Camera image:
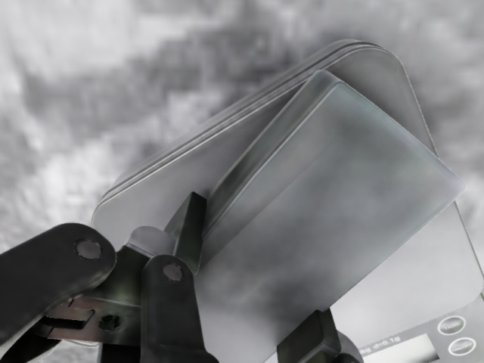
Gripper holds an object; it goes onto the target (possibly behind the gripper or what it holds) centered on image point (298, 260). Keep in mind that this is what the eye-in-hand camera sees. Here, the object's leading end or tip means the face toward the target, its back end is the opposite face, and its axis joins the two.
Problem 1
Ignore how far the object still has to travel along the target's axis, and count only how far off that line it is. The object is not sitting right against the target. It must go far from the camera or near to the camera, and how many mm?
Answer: Far from the camera, by 17.5 mm.
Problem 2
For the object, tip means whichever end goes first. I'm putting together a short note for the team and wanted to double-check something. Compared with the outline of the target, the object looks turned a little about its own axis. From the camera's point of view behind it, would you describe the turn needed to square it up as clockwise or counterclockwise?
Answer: Clockwise
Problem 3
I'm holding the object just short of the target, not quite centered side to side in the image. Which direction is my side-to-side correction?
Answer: Rightward.
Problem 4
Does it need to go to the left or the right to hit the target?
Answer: right
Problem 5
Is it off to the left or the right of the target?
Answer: left
